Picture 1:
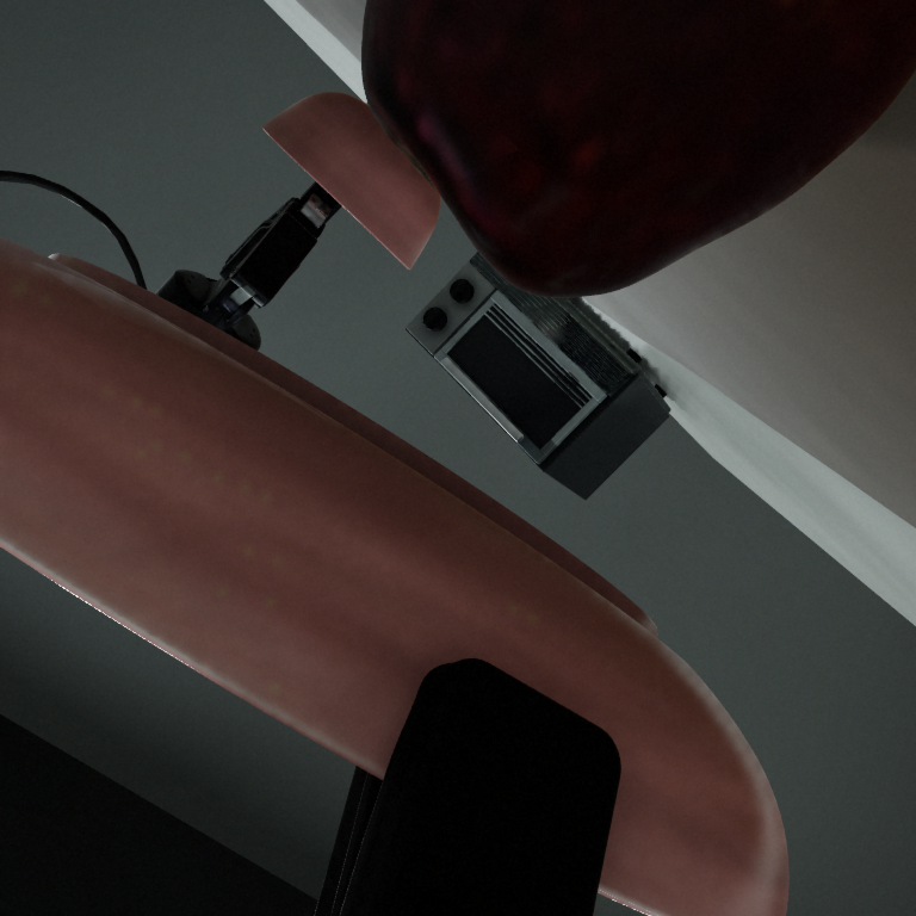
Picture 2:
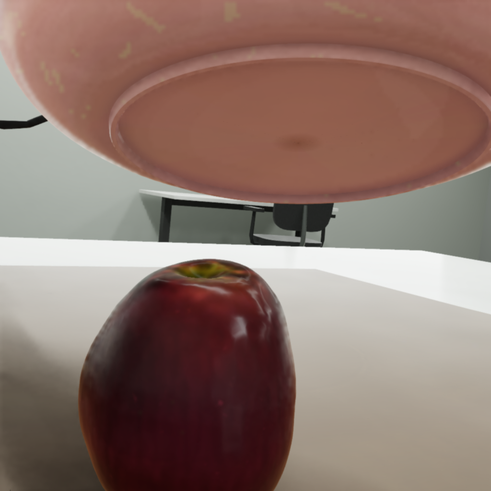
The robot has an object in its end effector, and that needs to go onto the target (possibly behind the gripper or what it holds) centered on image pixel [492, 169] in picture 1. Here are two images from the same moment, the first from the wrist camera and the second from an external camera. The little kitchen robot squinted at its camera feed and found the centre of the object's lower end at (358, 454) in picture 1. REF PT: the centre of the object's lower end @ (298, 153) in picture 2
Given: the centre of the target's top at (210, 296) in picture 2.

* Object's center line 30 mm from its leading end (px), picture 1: (268, 598)
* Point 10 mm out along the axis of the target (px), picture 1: (448, 216)
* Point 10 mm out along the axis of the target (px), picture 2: (212, 267)
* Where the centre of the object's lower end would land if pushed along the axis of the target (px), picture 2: (282, 303)
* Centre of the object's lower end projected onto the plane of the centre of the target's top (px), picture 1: (557, 247)

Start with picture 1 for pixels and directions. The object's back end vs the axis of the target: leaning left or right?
Right

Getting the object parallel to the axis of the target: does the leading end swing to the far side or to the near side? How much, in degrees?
Near side, 15 degrees

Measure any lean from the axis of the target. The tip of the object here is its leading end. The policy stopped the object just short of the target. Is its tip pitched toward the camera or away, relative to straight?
Its tip is pitched away from the camera.

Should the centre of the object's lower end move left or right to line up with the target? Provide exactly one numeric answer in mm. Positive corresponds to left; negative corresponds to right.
16.5

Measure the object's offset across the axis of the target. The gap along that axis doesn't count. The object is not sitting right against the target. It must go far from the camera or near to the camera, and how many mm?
Near to the camera, by 18.2 mm.

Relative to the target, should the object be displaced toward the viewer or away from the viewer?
Toward the viewer

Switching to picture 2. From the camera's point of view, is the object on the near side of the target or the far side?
The far side.

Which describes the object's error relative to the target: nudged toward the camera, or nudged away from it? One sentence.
It's nudged away from the camera.
